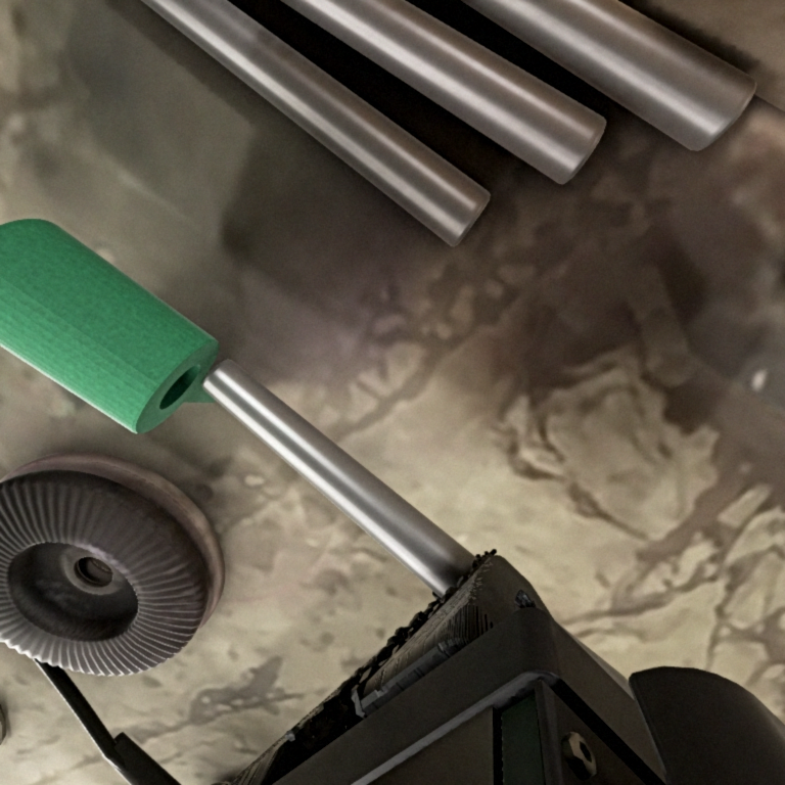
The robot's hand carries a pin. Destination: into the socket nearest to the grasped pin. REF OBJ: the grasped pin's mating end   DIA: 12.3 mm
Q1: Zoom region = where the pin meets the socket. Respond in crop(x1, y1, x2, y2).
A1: crop(80, 280, 350, 550)
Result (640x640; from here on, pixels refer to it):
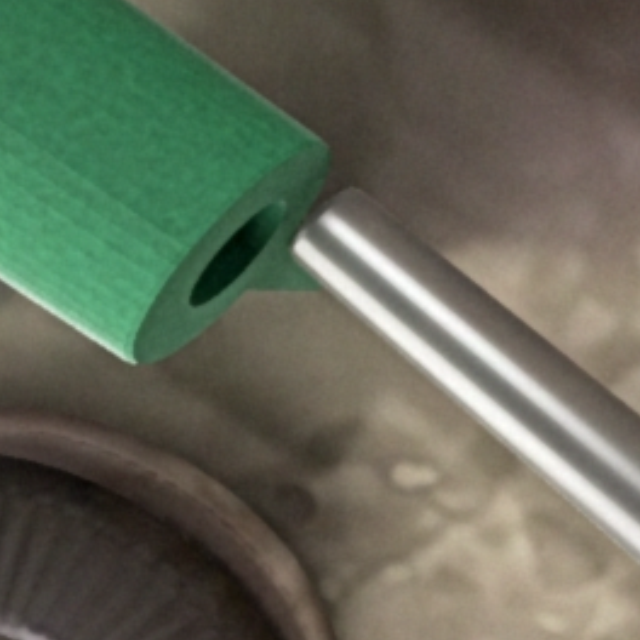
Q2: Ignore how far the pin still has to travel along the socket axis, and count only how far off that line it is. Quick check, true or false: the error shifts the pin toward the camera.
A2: False
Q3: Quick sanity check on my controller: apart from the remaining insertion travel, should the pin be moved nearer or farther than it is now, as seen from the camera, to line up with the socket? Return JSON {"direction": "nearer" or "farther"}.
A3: {"direction": "nearer"}
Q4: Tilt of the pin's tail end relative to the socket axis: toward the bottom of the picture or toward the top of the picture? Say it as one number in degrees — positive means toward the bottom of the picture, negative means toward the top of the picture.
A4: 5
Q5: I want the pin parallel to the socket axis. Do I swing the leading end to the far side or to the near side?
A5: Near side
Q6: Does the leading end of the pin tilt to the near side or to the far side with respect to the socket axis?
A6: Far side
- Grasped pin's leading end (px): (321, 218)
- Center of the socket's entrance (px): (239, 253)
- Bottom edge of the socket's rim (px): (193, 306)
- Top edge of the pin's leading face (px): (355, 184)
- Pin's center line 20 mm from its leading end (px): (460, 335)
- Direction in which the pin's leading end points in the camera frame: [-0.74, -0.66, -0.11]
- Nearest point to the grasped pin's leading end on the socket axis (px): (266, 272)
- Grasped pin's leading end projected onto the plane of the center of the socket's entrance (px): (295, 200)
